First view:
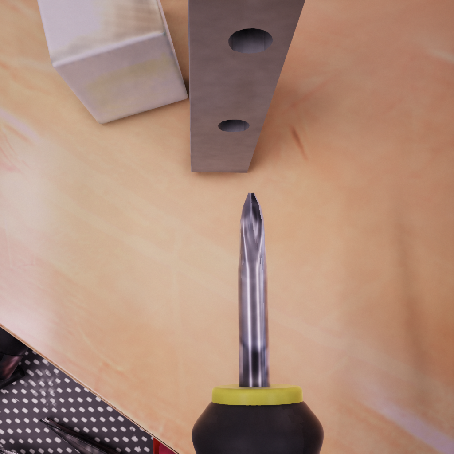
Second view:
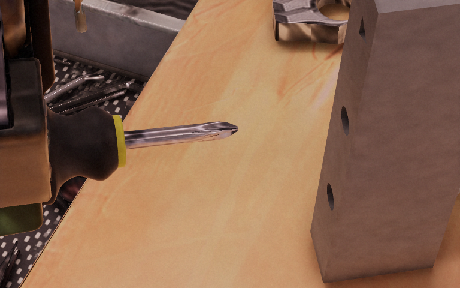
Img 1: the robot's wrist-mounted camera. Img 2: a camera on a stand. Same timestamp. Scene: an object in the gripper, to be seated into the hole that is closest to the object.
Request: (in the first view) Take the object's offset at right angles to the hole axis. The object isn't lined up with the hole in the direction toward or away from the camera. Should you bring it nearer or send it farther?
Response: Farther

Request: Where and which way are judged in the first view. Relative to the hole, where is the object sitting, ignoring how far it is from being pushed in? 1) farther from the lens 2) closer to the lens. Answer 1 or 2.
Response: 2

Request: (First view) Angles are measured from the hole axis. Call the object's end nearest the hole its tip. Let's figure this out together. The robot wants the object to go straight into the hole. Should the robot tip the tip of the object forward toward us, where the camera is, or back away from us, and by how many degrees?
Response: Forward toward us, 2 degrees.

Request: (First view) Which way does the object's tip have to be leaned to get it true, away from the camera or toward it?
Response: Toward

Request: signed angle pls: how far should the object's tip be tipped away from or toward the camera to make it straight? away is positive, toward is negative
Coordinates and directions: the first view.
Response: -2°
